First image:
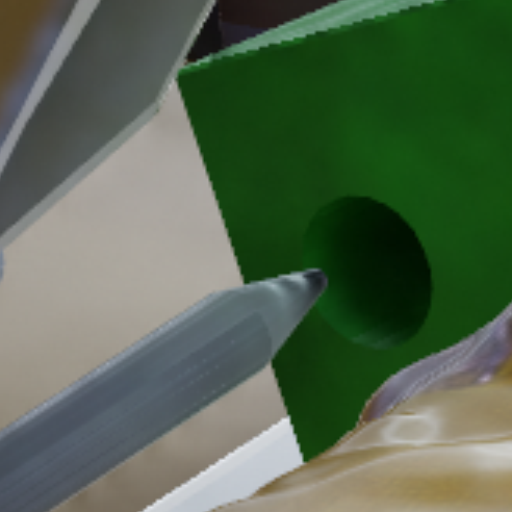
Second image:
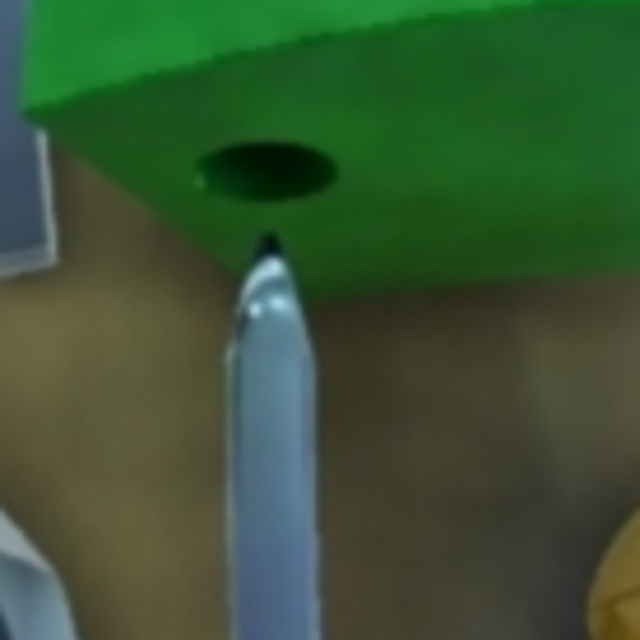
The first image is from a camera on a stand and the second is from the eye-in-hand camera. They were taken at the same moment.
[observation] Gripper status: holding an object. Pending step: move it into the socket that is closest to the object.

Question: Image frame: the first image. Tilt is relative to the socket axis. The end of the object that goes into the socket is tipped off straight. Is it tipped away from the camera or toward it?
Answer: toward
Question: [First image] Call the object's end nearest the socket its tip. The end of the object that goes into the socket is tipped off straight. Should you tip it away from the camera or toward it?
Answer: away
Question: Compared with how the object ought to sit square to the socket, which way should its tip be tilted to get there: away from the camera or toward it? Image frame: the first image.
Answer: Away from the camera
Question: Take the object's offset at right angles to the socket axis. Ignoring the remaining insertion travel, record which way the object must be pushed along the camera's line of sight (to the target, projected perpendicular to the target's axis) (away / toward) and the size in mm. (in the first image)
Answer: Away, 1 mm
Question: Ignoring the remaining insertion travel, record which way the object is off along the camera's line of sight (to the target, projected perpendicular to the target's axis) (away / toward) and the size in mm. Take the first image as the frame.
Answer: Toward, 1 mm
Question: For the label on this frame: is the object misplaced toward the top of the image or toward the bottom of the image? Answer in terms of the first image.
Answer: Top
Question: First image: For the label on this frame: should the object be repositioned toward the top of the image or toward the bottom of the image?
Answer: Bottom
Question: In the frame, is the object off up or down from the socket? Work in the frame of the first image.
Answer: up
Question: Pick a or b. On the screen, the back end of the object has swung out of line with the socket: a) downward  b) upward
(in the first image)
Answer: a
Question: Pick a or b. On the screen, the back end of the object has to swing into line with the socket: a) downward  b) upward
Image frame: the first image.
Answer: b
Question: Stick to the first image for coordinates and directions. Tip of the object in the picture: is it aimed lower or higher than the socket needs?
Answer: higher
